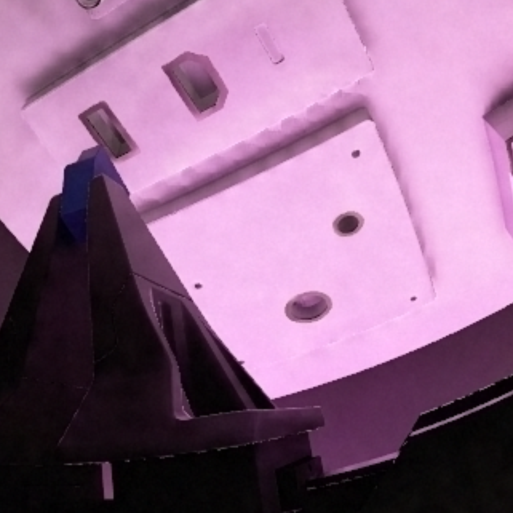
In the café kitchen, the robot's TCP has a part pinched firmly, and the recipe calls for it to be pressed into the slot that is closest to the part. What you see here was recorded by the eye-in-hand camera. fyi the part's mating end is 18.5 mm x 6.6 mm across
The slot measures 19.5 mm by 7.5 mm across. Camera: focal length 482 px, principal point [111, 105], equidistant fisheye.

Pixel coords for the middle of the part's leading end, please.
[106, 172]
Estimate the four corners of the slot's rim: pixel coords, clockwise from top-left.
[85, 117], [102, 107], [132, 150], [115, 158]
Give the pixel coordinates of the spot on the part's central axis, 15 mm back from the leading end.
[94, 201]
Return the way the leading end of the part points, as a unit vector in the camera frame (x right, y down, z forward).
[0.20, -0.40, 0.89]
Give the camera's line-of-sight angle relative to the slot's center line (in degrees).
30
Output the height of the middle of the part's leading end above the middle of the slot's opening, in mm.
32
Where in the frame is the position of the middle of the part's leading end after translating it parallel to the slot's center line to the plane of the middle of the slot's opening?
[125, 123]
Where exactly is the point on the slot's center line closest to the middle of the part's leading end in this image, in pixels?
[87, 183]
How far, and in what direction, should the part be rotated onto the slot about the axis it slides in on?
7 degrees counterclockwise
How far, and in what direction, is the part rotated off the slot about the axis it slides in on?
7 degrees clockwise
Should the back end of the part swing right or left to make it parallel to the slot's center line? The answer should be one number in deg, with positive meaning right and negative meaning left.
1
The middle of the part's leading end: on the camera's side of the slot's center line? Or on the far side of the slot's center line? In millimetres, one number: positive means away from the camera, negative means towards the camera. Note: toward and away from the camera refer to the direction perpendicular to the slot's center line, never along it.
-6
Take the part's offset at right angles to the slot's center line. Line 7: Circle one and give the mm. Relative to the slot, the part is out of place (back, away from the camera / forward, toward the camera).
Forward, toward the camera, 6 mm
